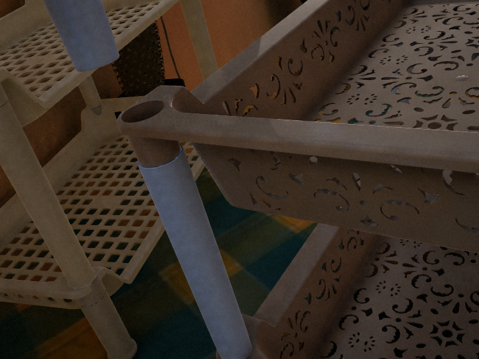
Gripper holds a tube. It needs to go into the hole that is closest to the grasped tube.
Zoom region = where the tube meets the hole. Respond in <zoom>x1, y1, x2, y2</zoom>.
<zoom>30, 0, 230, 200</zoom>
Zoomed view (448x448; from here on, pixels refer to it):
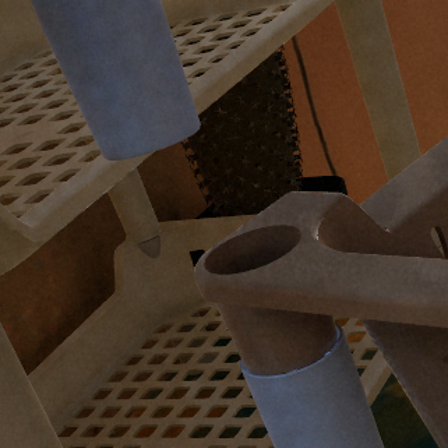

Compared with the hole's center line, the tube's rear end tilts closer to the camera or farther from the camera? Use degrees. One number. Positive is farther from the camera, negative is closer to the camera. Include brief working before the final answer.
If it were straight, the tube would be seen about 75° from end-on
It's seen about 80° from end-on
Its rear end leans 80 - 75 = 5° farther from the camera, so its bottom points closer to the camera
Answer: 5
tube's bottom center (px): [153, 142]
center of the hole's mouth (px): [253, 249]
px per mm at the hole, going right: 6.3
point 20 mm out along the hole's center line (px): [208, 132]
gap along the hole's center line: 21.5 mm
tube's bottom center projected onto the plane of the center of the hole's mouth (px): [204, 268]
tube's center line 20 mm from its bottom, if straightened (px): [98, 8]
